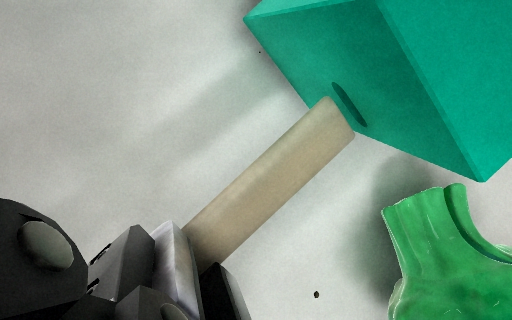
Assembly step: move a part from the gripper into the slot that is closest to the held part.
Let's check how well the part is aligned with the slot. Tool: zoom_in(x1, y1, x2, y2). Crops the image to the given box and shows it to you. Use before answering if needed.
zoom_in(220, 0, 470, 250)
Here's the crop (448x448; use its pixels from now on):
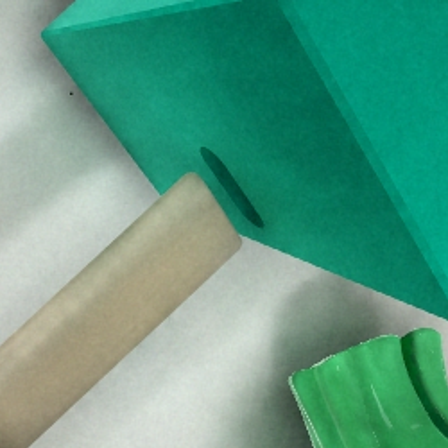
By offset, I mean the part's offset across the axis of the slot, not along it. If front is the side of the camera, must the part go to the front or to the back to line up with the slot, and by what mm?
To the front, 3.8 mm.
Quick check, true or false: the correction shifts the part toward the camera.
True
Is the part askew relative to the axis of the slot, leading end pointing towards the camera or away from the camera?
away
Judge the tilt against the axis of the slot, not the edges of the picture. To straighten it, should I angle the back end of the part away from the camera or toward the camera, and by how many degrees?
Away from the camera, 6 degrees
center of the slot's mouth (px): (232, 188)
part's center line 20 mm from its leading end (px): (115, 304)
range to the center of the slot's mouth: 9.6 cm
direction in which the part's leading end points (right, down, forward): [0.73, -0.68, 0.12]
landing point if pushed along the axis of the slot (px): (229, 197)
